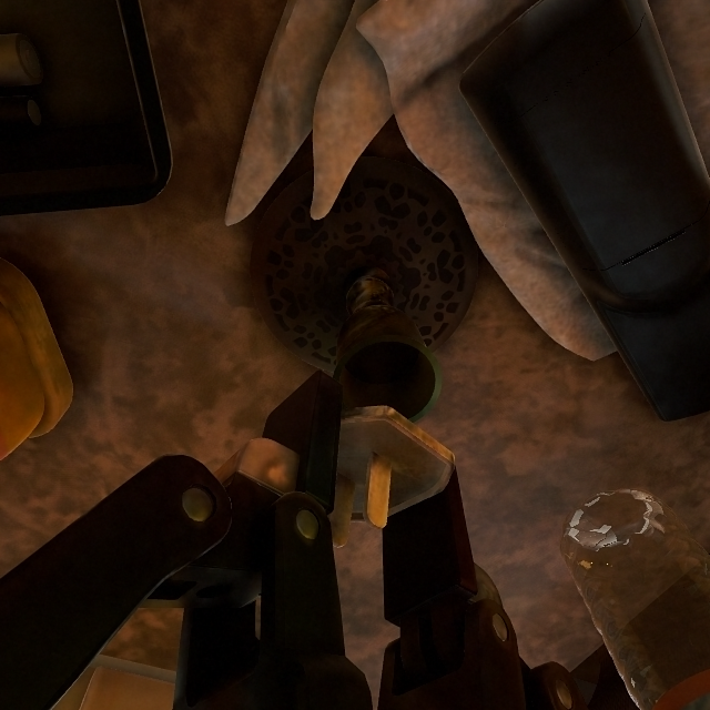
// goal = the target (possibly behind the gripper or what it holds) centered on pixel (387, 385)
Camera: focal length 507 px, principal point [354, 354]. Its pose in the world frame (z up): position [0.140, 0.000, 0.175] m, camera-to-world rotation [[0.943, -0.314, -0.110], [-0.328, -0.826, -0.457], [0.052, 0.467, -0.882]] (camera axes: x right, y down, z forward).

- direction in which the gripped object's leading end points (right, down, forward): [0.11, -0.66, 0.75]
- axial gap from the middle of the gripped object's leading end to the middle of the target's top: 18.8 mm
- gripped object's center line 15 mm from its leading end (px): [355, 519]
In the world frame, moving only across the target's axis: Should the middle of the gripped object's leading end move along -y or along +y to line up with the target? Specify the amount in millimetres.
+y, 7.6 mm
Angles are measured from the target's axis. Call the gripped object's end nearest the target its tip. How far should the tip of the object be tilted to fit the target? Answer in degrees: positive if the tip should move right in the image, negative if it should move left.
-11°
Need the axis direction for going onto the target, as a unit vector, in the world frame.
[0.00, 0.00, -1.00]
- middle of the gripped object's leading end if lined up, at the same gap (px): [395, 426]
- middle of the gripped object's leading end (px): [362, 464]
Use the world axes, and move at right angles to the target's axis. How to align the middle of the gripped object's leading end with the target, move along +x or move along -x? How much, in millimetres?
+x, 10.8 mm
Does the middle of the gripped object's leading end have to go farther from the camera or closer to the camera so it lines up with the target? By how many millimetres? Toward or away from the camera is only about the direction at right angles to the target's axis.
closer, 9.6 mm
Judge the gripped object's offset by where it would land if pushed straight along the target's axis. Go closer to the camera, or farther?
Closer.
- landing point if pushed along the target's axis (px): [358, 419]
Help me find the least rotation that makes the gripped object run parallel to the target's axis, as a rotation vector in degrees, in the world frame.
[-9, 13, 0]
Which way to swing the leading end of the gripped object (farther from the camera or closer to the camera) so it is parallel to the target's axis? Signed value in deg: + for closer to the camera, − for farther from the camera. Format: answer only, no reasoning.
-12
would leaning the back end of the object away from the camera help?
no
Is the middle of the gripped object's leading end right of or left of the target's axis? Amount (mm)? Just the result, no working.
left, 9.1 mm
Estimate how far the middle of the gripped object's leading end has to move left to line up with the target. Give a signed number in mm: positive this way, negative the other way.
-9.1
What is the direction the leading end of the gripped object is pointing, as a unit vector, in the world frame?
[0.23, 0.16, -0.96]
